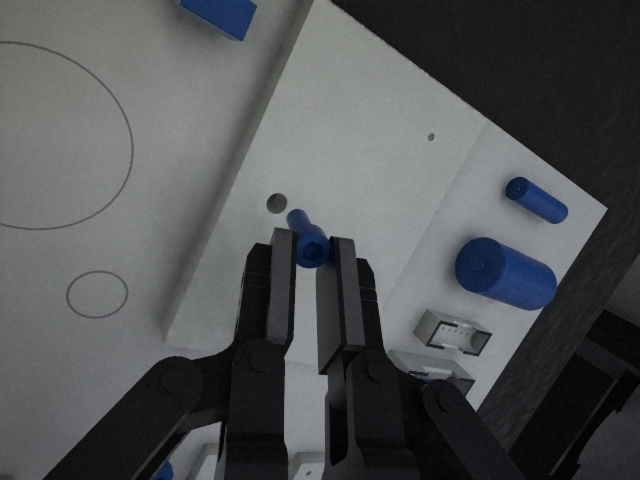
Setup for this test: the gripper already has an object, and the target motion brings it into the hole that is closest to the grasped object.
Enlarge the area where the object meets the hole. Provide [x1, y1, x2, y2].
[240, 150, 360, 270]
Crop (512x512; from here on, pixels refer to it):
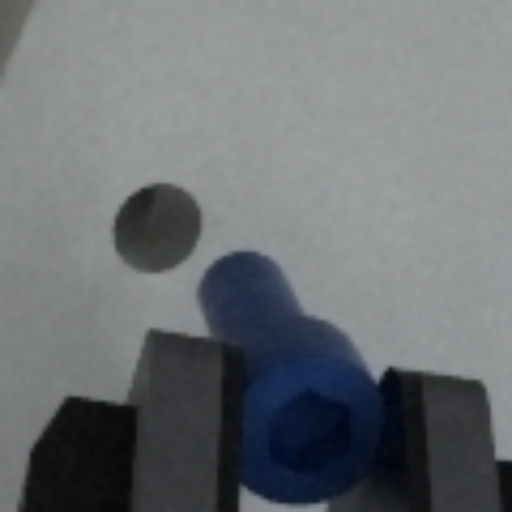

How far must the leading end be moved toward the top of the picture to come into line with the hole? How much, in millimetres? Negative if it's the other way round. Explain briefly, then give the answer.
Leading end at [241, 291], hole at [158, 229]
Gap along the axis ≈ 22.7 mm
Pushed straight in, it lands at [150, 205]
Its miss has a component of 25.1 px toward the top of the picture
Scale that way ≈ 9.77 px/mm
Offset = 25.1 / 9.77 = 2.6 mm
=> -2.6

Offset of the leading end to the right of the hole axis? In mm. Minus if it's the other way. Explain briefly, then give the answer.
Leading end at [241, 291], hole at [158, 229]
Gap along the axis ≈ 22.7 mm
Pushed straight in, it lands at [150, 205]
Its miss has a component of 6.8 px to the left
Scale that way ≈ 9.97 px/mm
Offset = 6.8 / 9.97 = 0.7 mm
=> -0.7

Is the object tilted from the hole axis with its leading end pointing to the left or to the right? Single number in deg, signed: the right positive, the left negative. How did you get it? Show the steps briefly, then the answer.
Leading end at [241, 291]
20 mm back along its center line: [289, 393]
If it were straight, that would be at [342, 385]
The difference has a component of 51.7 px to the left
At about 12.22 px/mm, that's 51.7 / 12.22 = 4.2 mm
Its rear end leans asin(4.2 / 20) = 12° that way, so its leading end points to the right
=> 12
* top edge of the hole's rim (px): [156, 185]
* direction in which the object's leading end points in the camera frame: [-0.23, -0.43, 0.87]
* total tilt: 12 deg
